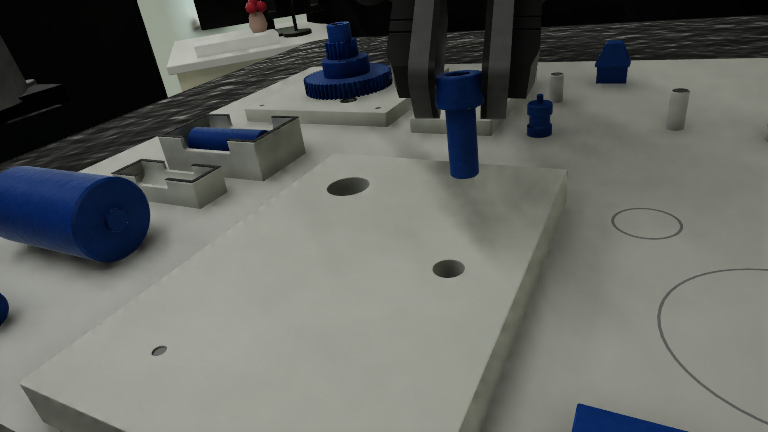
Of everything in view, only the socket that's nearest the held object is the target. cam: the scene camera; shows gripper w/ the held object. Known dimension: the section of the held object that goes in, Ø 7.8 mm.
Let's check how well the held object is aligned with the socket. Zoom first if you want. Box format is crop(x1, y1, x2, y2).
crop(300, 20, 610, 330)
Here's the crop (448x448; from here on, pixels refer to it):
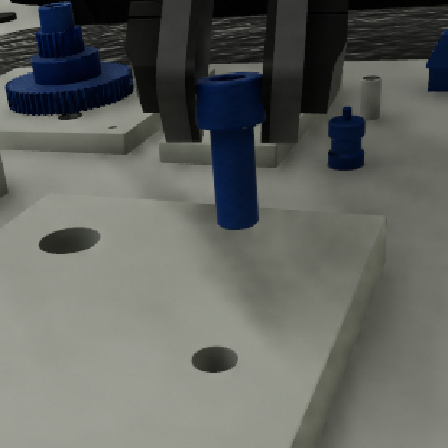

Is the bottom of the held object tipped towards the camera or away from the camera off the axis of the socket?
towards

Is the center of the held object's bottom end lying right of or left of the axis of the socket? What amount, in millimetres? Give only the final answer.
right, 6 mm

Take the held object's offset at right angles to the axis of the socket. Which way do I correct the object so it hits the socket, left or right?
left

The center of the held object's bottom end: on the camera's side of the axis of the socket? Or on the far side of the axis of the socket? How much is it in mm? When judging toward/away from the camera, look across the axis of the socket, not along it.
far side, 8 mm

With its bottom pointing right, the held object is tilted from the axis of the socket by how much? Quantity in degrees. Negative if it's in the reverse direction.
1

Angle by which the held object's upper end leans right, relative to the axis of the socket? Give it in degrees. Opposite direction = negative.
-1
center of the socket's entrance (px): [214, 358]
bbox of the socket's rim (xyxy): [192, 346, 237, 371]
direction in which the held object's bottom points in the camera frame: [0.12, 0.92, 0.38]
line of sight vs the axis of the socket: 56°
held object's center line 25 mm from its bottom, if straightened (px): [231, 90]
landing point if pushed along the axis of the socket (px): [243, 335]
